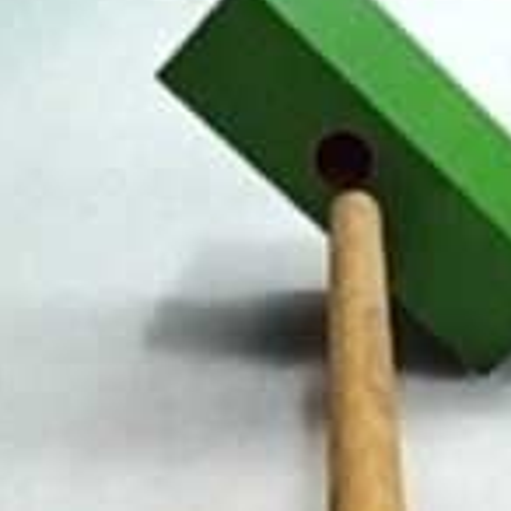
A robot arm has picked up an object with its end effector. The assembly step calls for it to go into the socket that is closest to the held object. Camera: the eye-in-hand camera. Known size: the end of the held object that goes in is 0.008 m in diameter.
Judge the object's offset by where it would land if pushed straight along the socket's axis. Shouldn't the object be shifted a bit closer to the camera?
Yes
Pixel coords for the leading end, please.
[354, 213]
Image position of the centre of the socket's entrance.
[343, 160]
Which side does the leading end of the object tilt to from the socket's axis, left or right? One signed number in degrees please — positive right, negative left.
-7
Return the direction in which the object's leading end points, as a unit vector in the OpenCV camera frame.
[-0.03, -0.51, 0.86]
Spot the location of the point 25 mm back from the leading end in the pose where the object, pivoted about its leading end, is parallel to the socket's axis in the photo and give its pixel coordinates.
[334, 275]
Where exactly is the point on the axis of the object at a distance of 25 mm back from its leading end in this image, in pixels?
[356, 275]
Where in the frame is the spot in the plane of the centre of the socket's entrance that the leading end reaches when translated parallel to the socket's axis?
[358, 197]
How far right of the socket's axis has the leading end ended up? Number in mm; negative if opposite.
4.3
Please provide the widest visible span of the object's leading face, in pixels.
50
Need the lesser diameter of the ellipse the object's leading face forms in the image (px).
48
